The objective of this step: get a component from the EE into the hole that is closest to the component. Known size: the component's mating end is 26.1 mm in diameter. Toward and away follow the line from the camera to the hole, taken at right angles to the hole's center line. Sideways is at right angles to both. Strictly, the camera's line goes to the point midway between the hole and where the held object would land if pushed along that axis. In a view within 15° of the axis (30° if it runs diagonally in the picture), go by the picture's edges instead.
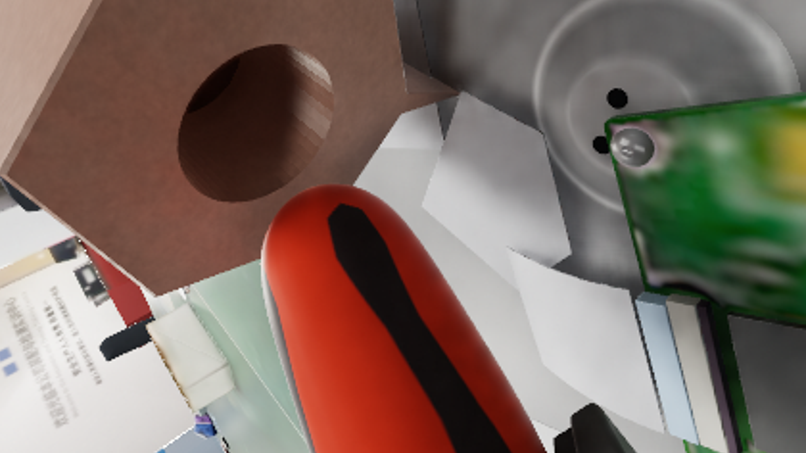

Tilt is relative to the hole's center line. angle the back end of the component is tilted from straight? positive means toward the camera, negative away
+2°

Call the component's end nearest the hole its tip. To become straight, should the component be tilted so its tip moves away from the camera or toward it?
It should be tilted so its tip moves toward the camera.

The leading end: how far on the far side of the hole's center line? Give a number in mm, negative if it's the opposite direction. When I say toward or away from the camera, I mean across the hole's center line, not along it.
+14.2

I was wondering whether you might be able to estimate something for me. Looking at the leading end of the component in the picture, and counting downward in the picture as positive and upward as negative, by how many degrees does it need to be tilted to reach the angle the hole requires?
+17°

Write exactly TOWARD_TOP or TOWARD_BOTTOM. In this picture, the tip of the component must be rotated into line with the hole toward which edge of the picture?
TOWARD_BOTTOM
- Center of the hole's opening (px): [263, 129]
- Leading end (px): [312, 206]
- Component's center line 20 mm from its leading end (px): [360, 307]
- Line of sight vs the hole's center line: 44 degrees
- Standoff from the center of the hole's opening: 6.4 mm
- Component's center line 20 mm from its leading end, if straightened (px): [391, 282]
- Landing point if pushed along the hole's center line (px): [291, 186]
